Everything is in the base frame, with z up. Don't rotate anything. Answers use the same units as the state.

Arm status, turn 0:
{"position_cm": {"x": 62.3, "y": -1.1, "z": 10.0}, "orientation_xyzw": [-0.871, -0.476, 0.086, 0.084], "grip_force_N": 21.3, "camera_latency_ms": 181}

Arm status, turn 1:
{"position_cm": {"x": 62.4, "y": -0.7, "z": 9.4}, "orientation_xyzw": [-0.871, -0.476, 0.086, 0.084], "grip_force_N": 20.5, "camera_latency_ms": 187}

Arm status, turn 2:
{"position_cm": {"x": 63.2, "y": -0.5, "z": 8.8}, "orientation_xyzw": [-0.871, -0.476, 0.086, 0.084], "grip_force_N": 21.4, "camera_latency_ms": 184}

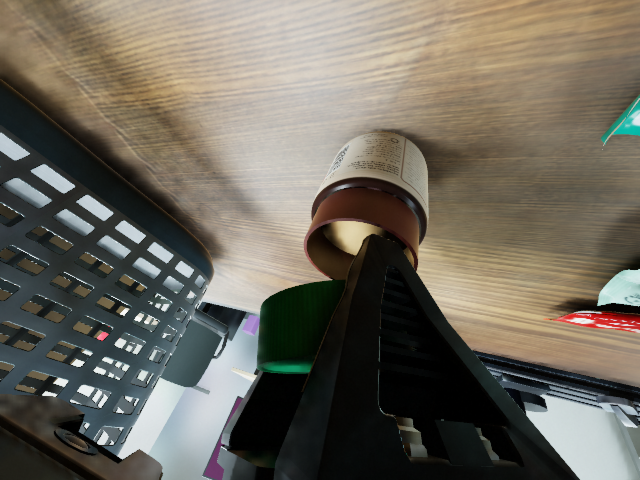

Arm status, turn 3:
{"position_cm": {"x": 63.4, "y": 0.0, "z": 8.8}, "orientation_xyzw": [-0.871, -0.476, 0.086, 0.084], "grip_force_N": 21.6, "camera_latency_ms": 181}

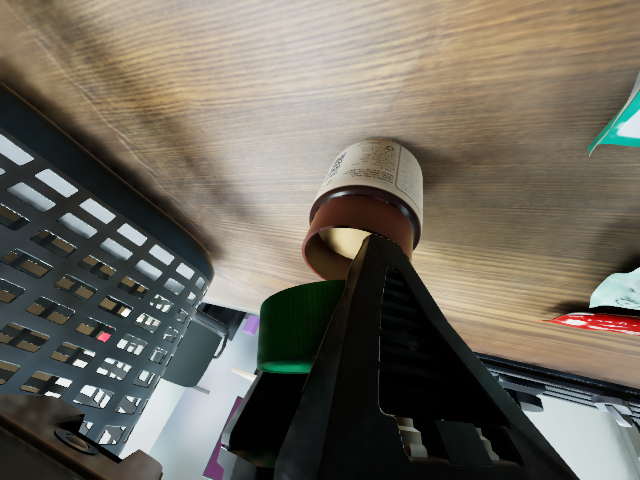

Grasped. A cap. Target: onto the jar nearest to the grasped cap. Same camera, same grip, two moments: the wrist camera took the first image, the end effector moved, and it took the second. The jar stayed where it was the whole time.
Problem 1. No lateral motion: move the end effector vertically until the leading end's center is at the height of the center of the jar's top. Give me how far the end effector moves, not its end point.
{"x": 0.0, "y": 0.0, "z": -2.6}
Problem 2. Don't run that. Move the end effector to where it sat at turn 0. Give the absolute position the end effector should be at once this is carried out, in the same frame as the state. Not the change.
{"x": 62.3, "y": -1.1, "z": 10.0}
